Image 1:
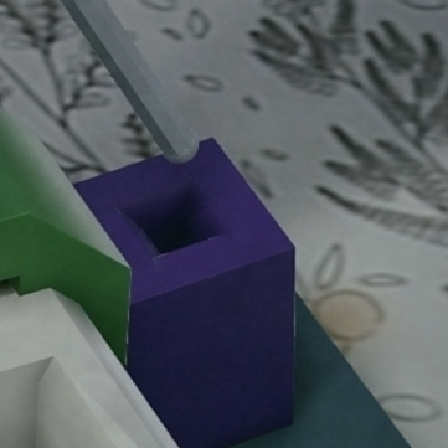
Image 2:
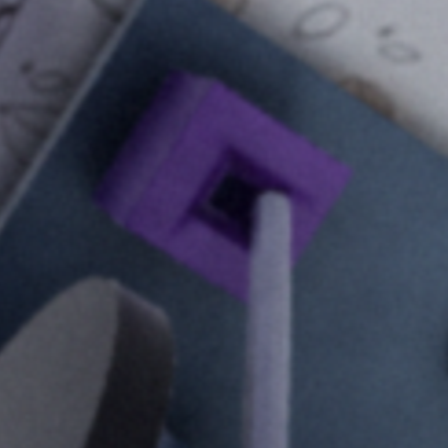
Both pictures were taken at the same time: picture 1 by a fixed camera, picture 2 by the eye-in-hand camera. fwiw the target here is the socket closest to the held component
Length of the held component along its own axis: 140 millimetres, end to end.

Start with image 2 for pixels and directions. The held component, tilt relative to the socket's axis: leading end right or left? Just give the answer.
right

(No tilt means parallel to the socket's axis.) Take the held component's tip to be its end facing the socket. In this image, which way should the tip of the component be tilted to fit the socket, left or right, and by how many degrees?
Left, 13.4 degrees

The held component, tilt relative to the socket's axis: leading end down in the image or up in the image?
up

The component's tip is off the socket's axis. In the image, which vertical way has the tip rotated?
Up

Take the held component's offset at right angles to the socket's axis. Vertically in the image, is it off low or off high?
High

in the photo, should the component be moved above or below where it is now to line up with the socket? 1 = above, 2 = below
2

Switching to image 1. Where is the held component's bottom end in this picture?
(186, 154)

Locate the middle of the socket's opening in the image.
(171, 218)

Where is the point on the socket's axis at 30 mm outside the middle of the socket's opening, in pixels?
(169, 56)

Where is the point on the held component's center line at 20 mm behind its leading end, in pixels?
(130, 71)

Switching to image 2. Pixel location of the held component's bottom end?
(271, 202)

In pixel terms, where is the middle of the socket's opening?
(239, 198)

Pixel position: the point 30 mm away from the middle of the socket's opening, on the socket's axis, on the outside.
(288, 223)

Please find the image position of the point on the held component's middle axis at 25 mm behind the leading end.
(269, 285)

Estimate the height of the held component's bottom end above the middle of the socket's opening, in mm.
12.3

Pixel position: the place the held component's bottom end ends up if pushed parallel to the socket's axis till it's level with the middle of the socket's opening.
(252, 192)

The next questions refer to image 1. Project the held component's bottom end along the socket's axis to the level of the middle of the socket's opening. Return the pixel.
(186, 220)

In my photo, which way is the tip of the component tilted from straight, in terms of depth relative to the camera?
Away from the camera

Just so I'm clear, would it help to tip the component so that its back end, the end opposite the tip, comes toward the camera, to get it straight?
No

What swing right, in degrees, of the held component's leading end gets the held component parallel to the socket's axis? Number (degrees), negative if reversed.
-21.9

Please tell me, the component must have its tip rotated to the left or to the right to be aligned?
To the left.
